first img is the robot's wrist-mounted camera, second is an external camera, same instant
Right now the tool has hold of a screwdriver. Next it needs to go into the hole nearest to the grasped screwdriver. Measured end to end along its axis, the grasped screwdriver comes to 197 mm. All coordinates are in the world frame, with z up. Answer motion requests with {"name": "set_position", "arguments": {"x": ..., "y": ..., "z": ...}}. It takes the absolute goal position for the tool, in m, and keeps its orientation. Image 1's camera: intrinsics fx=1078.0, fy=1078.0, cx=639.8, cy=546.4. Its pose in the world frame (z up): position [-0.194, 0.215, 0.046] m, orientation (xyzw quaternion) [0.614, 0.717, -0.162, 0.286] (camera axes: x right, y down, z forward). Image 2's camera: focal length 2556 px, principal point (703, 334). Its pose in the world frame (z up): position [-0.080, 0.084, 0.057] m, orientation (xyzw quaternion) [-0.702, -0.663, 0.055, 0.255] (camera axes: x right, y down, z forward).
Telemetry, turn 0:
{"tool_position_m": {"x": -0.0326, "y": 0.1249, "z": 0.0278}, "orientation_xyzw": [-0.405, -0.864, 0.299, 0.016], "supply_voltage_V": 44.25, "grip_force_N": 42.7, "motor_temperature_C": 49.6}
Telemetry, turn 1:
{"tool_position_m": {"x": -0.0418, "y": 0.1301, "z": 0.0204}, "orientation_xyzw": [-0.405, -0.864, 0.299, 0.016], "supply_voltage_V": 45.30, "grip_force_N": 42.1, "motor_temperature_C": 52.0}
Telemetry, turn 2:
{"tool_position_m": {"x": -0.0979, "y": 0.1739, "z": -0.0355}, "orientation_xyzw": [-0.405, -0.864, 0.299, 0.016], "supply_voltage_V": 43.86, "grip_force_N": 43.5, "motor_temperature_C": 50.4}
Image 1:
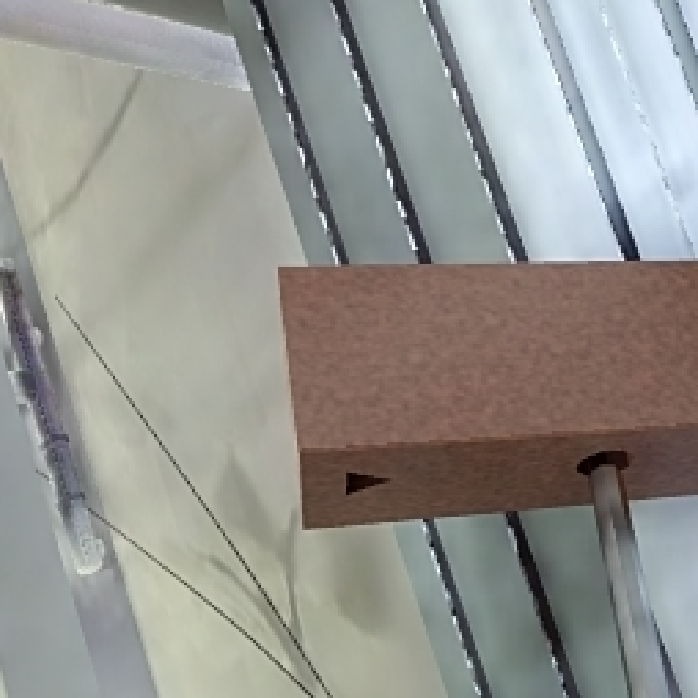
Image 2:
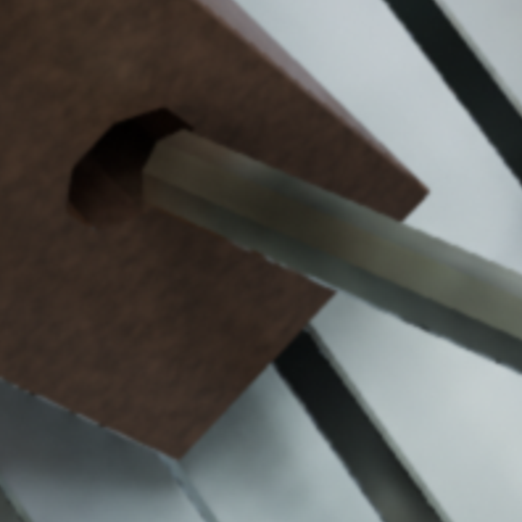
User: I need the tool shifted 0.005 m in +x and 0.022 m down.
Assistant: {"name": "set_position", "arguments": {"x": -0.0929, "y": 0.1739, "z": -0.0575}}

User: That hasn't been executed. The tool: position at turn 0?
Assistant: {"x": -0.0326, "y": 0.1249, "z": 0.0278}
